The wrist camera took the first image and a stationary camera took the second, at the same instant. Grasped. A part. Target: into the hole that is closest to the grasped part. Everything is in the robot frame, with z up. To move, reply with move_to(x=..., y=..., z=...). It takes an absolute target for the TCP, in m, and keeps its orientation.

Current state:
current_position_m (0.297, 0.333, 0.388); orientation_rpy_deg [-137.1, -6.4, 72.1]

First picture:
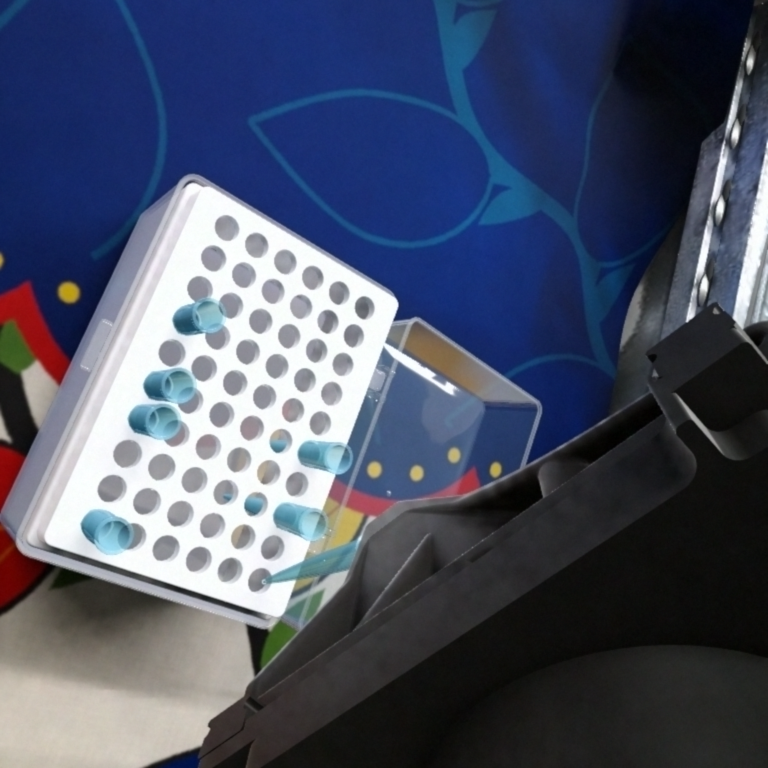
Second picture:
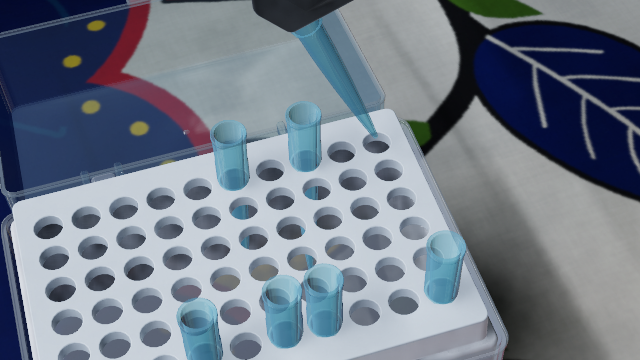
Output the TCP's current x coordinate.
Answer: 0.297
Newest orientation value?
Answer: [-137.1, -6.4, 72.1]
